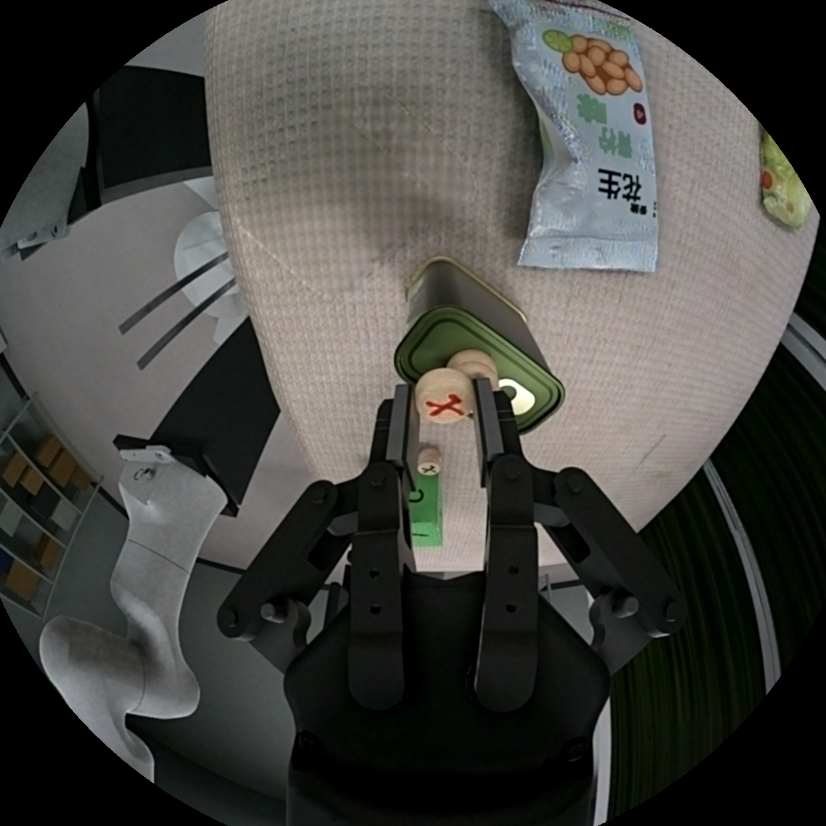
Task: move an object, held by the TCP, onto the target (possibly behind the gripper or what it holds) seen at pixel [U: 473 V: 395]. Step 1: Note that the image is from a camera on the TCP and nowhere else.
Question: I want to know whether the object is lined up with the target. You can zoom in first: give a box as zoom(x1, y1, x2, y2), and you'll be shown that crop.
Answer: zoom(370, 310, 560, 500)
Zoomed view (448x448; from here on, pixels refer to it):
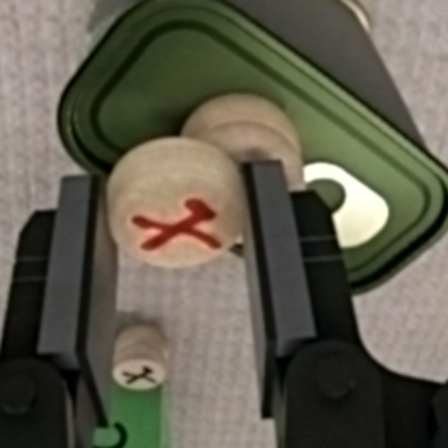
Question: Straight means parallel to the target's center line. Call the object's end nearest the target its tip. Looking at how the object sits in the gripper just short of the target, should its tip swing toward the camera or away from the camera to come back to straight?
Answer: Its tip should swing 4.9° away from the camera.
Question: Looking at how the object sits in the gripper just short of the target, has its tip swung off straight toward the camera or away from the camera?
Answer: Its tip has swung 4.9° toward the camera.
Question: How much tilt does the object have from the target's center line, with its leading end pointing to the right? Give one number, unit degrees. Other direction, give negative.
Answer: +0.9
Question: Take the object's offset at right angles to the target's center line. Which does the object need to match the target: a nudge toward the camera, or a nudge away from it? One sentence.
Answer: It needs a nudge away from the camera.
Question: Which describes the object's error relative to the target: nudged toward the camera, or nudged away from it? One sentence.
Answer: It's nudged toward the camera.
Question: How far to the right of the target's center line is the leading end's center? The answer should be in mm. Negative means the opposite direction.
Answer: -12.2
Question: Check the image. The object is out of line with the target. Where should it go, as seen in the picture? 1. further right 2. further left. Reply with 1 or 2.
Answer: 1
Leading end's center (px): [175, 184]
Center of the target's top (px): [244, 200]
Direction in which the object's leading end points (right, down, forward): [0.04, -0.75, 0.66]
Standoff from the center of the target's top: 1.8 mm
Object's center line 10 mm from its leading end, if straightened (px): [177, 221]
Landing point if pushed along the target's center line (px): [174, 178]
